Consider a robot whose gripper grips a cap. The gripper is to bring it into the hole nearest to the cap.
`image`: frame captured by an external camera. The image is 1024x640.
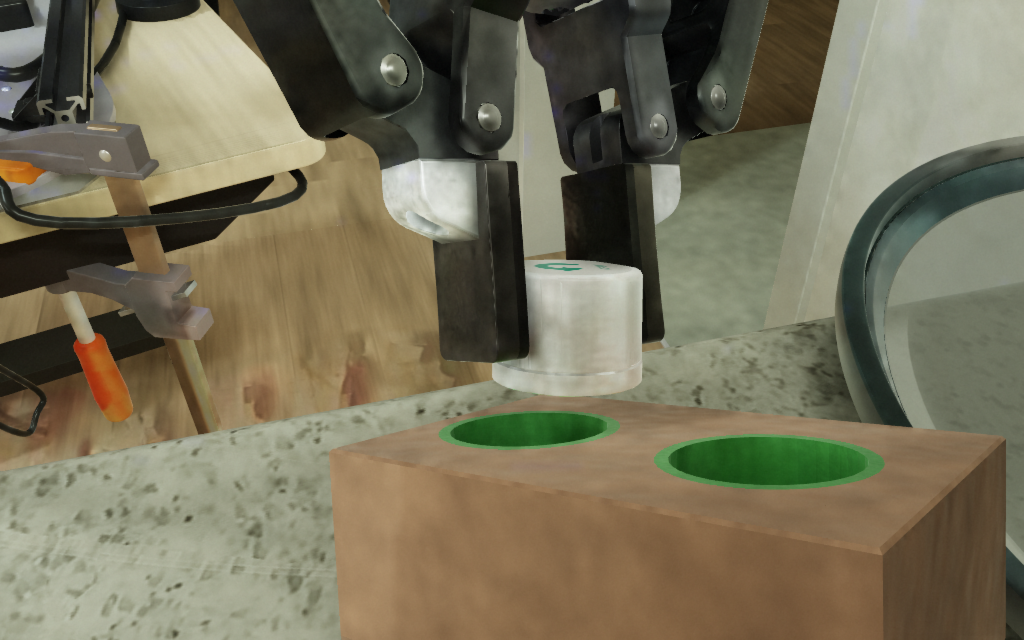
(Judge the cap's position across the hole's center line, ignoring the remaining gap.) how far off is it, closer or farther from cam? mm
farther, 3.4 mm
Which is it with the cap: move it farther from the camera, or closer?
Move it closer to the camera, 3.4 mm.
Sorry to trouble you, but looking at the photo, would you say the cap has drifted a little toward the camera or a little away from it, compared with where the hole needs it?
away
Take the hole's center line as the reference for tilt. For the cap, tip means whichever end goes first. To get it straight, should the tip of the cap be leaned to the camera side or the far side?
Lean it 5° to the camera side.
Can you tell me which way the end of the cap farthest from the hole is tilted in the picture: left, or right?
Right
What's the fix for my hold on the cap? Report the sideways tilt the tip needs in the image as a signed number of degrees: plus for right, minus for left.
4°
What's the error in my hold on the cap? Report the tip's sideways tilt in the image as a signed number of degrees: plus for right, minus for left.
-4°
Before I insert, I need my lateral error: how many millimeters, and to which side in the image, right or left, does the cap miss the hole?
8.1 mm, right
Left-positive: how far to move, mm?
8.1 mm
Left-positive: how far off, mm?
-8.1 mm
